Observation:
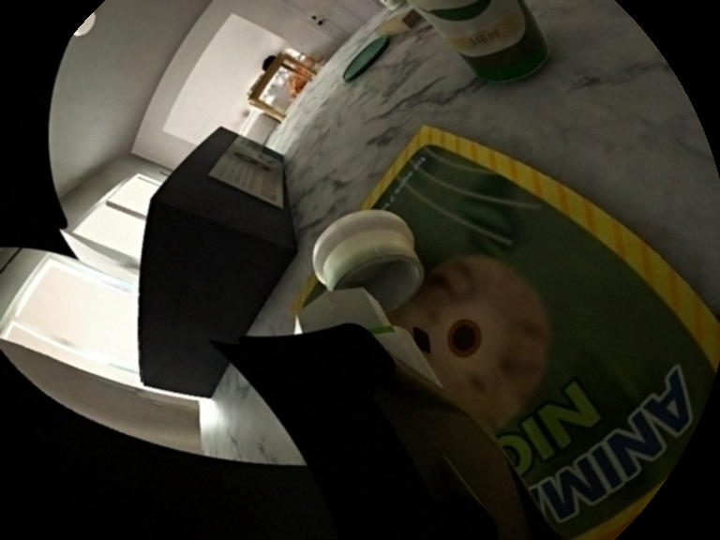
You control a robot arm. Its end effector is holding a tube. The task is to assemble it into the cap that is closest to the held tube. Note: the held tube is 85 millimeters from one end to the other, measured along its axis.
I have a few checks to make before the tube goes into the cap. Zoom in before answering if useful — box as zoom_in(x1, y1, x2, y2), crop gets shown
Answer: zoom_in(210, 160, 480, 430)
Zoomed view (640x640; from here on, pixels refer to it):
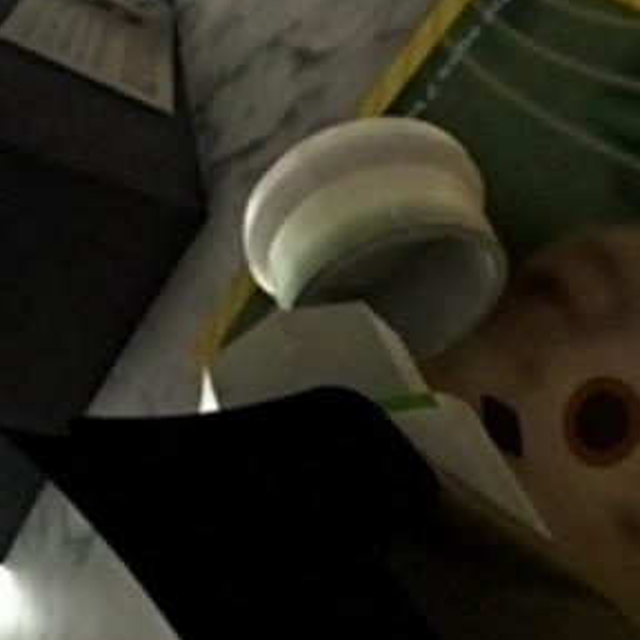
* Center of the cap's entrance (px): (401, 309)
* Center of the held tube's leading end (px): (299, 376)
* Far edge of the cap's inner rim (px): (411, 359)
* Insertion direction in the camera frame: [-0.27, -0.72, 0.64]
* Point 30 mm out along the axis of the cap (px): (494, 537)
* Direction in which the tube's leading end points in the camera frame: [-0.38, -0.65, 0.66]
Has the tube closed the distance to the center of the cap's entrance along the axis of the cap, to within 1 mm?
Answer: No
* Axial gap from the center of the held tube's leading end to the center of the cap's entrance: 6.7 mm
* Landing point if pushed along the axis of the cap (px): (287, 328)
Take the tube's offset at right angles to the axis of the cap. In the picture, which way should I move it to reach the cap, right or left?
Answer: right
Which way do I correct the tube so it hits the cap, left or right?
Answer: right
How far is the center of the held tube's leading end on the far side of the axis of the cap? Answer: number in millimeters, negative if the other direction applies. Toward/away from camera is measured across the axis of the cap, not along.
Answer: -3.9
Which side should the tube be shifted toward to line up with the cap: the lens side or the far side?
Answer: the far side
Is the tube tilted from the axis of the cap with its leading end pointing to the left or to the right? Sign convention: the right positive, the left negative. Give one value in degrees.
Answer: -7
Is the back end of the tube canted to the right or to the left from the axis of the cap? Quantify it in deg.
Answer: 7° right
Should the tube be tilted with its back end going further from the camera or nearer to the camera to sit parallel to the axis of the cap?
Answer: Further
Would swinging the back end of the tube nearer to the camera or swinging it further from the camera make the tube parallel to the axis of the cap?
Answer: Further
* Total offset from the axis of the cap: 14.3 mm
